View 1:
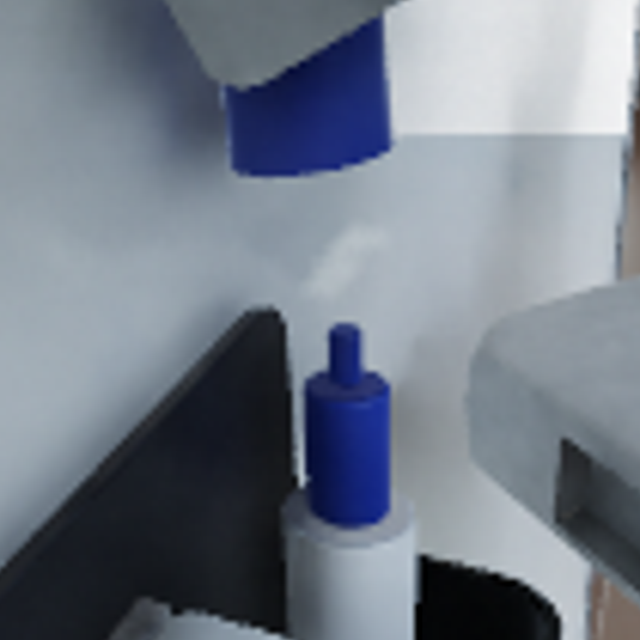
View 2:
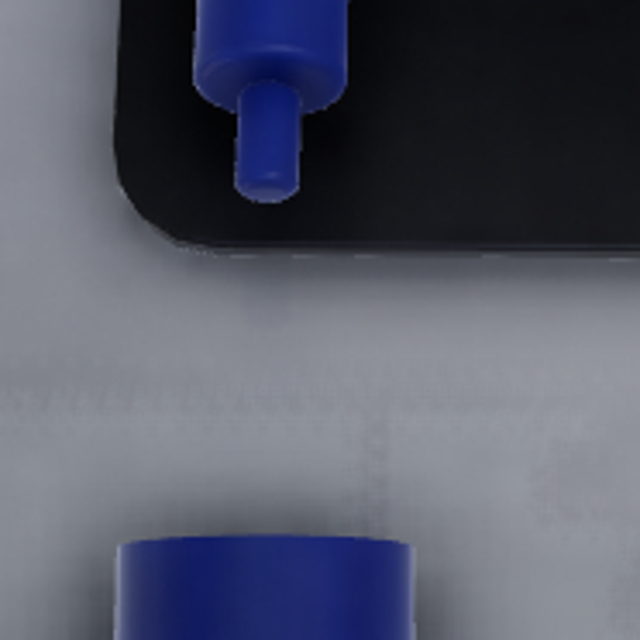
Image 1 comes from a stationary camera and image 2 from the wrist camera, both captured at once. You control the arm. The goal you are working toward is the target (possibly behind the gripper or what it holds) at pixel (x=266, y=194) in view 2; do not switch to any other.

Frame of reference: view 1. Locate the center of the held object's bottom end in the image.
(308, 153)
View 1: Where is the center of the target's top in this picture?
(344, 327)
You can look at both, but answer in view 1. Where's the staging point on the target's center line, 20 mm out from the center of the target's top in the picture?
(338, 176)
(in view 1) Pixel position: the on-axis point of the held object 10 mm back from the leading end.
(301, 69)
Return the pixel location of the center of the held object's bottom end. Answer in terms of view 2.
(265, 548)
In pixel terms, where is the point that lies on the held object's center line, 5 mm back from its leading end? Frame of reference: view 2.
(265, 631)
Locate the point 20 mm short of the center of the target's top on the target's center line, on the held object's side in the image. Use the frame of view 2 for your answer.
(263, 492)
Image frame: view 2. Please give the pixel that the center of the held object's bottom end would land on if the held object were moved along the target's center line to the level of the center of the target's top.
(269, 211)
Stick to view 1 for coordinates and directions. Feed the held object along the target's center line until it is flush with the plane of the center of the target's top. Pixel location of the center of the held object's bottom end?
(318, 325)
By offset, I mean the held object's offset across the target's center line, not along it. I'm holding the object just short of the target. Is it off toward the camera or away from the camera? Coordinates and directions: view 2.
It's off away from the camera.
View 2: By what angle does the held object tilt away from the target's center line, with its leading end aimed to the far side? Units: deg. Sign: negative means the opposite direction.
-2
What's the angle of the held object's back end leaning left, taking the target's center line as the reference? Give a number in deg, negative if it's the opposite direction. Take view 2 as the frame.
0
